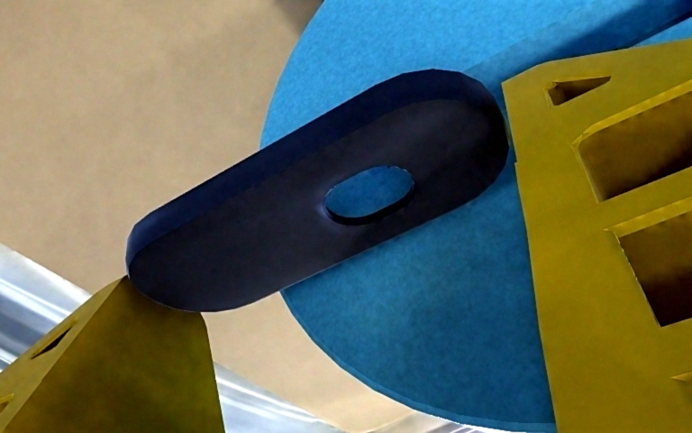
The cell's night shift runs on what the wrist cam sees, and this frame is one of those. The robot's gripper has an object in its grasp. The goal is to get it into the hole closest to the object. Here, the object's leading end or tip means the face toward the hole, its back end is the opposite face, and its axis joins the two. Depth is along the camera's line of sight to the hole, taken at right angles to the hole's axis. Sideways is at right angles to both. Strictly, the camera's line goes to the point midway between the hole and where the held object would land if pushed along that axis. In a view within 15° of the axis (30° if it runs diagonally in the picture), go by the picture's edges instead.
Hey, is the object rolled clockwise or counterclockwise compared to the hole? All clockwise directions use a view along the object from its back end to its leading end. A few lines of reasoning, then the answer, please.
Across its leading end, its midline runs from [227, 305] to [493, 181]
Matched to the hole, that would run from [227, 300] to [495, 186]
So it's rolled about 2° counterclockwise
=> counterclockwise
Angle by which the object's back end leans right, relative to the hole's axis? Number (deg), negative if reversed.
4
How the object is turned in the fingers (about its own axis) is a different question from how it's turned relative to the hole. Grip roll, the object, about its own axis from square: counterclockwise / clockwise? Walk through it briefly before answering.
Across its leading end, its midline runs from [227, 305] to [493, 181]
Square in the fingers, that would run from [227, 300] to [495, 185]
So it's rolled about 2° counterclockwise
=> counterclockwise
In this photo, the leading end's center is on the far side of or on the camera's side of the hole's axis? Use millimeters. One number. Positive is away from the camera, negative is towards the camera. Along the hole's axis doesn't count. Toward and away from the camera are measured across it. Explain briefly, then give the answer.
Leading end at [349, 248], hole at [518, 71]
Gap along the axis ≈ 9.7 mm
Pushed straight in, it lands at [384, 272]
Its miss has a component of 62.8 px towards the camera
Scale that way ≈ 5.57 px/mm
Offset = 62.8 / 5.57 = 11.3 mm
=> -11.3
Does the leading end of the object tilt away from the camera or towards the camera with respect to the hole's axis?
towards
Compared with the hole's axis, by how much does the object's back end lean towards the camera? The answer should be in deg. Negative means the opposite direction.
-4
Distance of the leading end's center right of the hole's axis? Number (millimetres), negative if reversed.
-33.1
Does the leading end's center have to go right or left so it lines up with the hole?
right
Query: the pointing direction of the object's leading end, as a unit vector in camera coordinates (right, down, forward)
[0.51, 0.47, 0.72]
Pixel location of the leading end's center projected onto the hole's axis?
[495, 30]
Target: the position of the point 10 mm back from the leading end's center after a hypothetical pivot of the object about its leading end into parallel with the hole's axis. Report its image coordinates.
[304, 219]
